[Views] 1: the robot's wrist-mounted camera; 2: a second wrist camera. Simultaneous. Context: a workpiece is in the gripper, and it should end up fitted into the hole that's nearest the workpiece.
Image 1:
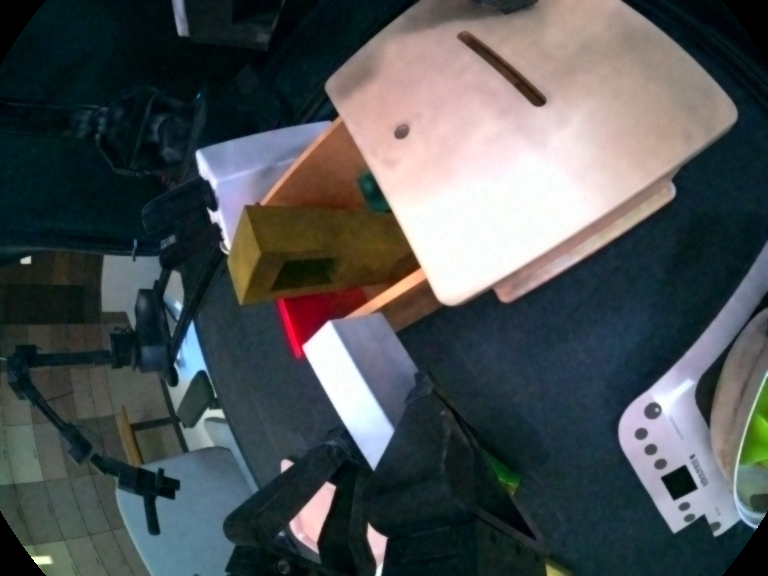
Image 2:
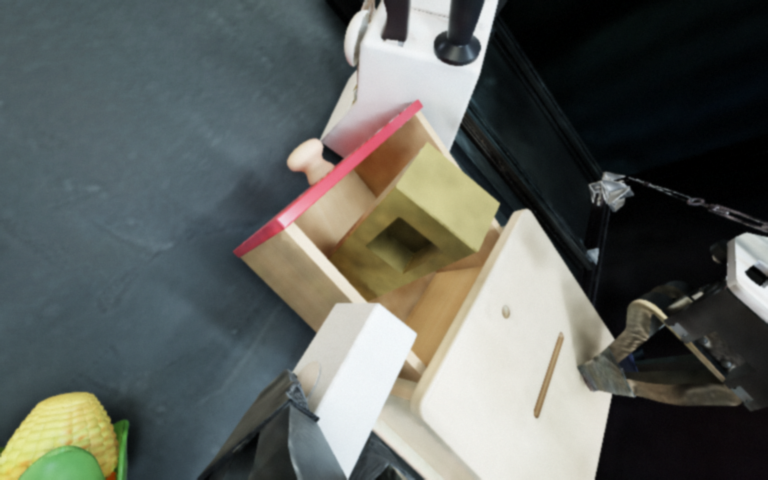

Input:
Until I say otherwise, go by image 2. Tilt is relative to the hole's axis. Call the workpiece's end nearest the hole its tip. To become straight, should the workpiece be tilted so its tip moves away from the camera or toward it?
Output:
It should be tilted so its tip moves away from the camera.
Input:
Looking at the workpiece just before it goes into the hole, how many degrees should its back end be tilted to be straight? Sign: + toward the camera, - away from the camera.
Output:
+3°
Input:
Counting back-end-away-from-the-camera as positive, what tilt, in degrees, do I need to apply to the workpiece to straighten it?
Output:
-3 degrees
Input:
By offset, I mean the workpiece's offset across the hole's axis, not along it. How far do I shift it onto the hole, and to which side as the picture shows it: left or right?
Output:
5 mm to the left
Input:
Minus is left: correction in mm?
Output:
-5 mm
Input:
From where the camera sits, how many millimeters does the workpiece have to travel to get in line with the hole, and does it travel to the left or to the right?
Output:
5 mm, to the left
